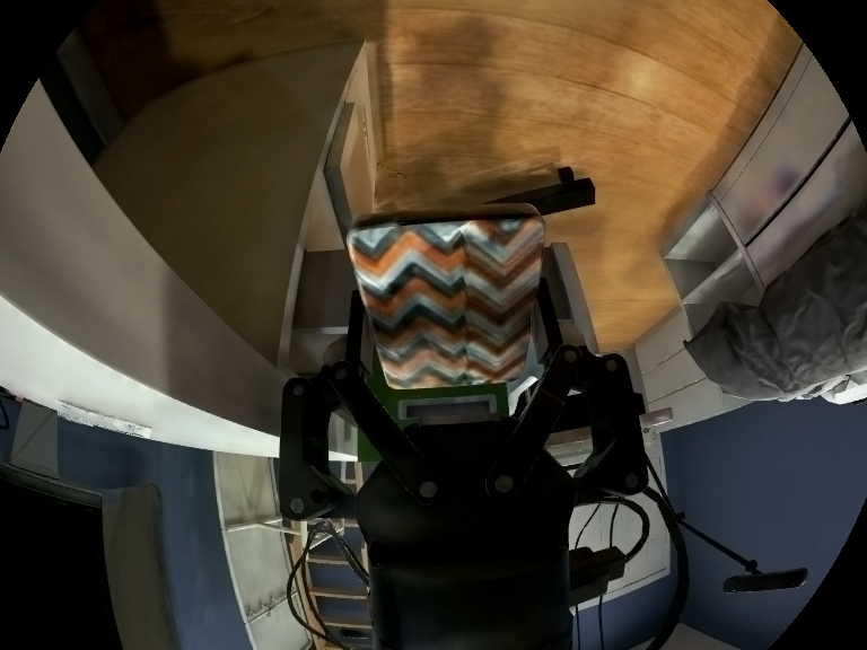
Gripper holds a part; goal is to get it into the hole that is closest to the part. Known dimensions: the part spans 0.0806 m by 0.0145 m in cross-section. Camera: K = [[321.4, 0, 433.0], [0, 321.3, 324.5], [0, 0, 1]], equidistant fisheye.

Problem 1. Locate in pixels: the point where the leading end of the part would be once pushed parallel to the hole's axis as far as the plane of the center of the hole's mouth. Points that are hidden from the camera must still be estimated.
(456, 407)
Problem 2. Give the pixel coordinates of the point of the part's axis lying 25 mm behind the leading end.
(453, 350)
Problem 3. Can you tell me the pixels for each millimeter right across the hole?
1.1
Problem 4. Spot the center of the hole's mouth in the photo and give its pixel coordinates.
(447, 407)
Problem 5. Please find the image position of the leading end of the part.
(454, 377)
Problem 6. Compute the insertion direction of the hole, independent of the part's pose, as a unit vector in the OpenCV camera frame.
[0.08, 0.42, 0.90]
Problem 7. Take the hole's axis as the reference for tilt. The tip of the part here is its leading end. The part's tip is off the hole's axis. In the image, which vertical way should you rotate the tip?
Up
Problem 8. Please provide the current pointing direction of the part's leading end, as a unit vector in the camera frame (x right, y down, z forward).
[0.08, 0.73, 0.68]
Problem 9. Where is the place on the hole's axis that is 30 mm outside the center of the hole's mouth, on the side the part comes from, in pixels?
(445, 400)
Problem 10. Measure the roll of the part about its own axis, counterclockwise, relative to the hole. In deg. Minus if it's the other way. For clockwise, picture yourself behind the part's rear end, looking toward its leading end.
0
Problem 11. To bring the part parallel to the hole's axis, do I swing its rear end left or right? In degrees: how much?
1 deg right
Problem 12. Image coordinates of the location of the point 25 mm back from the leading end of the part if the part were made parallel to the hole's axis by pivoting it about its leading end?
(454, 365)
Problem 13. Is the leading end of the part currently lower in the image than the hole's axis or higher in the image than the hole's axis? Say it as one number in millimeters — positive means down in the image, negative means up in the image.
0.3
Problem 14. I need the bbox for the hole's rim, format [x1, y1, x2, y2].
[402, 394, 493, 418]
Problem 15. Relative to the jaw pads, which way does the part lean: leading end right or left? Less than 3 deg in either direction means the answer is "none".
none
